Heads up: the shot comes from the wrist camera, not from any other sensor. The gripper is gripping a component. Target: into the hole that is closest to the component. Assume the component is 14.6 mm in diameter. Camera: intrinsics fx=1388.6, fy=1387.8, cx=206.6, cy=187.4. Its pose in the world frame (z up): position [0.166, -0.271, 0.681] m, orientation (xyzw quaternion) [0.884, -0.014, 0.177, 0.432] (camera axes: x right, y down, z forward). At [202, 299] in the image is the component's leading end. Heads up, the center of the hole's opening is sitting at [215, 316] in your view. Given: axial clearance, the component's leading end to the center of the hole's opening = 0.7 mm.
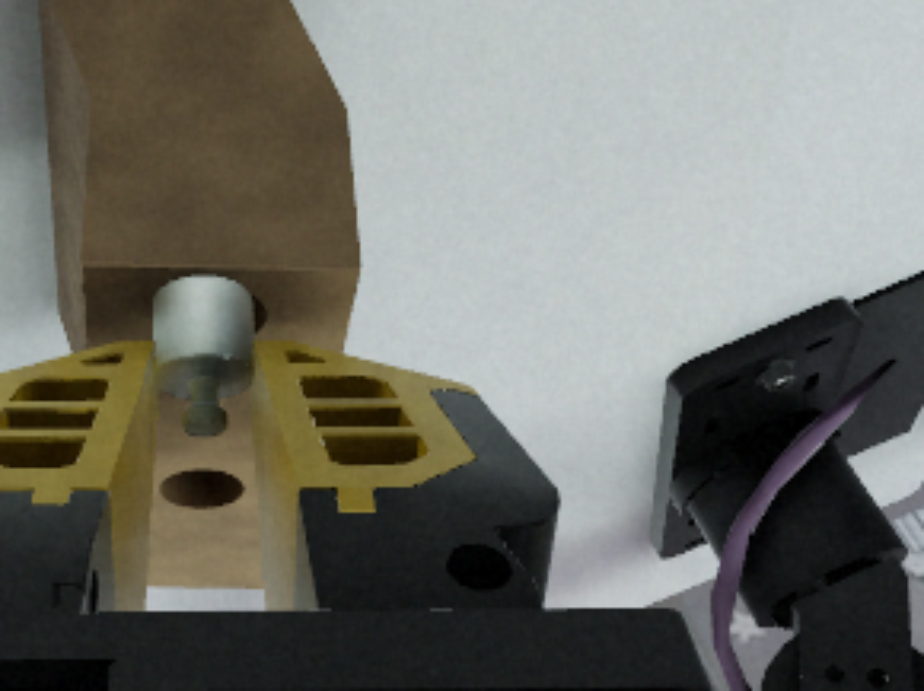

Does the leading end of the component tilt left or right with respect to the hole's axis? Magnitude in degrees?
1° left
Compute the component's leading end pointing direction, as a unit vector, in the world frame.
[0.30, 0.07, -0.95]
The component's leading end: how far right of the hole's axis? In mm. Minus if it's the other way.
-2
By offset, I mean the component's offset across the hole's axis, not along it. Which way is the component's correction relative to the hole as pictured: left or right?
Right
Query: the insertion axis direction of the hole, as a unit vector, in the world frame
[0.32, 0.00, -0.95]
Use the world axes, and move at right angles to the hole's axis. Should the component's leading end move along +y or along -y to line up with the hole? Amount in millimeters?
5 mm -y
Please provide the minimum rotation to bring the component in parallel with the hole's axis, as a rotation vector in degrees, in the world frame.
[-4, -1, -1]
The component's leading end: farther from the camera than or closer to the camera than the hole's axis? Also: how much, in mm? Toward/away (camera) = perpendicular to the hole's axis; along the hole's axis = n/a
6 mm closer
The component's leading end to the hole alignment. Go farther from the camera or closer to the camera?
Farther
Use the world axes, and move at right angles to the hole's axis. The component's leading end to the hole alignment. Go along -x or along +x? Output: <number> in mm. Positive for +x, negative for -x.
2
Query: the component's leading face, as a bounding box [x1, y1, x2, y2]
[152, 273, 252, 323]
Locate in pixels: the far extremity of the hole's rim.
[215, 344]
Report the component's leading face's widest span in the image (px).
100
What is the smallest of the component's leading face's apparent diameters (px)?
50
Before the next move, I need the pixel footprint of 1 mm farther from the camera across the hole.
3.7
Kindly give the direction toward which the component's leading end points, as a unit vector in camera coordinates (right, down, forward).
[-0.02, -0.82, 0.57]
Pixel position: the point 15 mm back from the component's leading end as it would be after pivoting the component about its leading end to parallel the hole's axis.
[202, 388]
